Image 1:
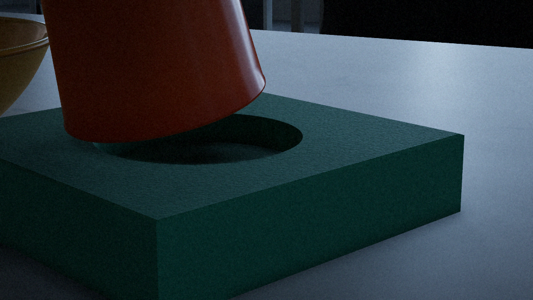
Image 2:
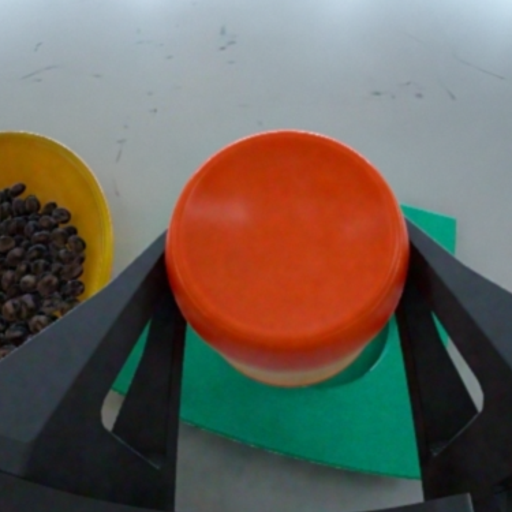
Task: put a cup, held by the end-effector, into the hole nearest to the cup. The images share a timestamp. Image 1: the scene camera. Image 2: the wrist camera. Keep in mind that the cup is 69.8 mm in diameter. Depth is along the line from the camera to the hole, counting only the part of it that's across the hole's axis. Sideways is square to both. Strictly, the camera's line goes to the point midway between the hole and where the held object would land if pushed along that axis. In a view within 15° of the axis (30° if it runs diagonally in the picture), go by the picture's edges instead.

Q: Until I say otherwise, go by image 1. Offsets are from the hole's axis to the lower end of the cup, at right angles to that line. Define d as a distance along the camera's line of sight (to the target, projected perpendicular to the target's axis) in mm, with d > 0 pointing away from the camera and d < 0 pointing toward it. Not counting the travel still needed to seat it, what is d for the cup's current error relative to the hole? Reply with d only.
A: 6.8

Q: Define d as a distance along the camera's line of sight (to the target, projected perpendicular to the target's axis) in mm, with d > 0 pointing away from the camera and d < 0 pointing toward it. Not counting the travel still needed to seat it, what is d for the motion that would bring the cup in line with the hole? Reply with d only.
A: -6.8
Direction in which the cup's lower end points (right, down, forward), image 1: [0.19, 0.91, 0.36]
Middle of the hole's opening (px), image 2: (317, 307)
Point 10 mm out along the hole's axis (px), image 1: (197, 106)

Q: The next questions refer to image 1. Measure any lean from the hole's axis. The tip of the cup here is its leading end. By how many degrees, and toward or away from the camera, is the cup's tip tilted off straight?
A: 6 degrees, away from the camera.

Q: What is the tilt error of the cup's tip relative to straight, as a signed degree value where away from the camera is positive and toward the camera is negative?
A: +6°
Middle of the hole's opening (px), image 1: (198, 135)

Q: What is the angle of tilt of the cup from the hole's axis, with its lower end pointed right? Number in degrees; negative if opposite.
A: 11

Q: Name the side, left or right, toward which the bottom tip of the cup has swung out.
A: right
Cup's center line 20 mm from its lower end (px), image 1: (152, 47)
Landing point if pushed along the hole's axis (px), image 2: (288, 309)
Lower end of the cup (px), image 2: (290, 300)
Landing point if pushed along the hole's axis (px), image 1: (166, 131)
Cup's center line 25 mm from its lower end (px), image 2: (289, 288)
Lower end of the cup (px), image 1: (165, 103)

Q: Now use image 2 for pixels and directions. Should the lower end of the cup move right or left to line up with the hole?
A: Right
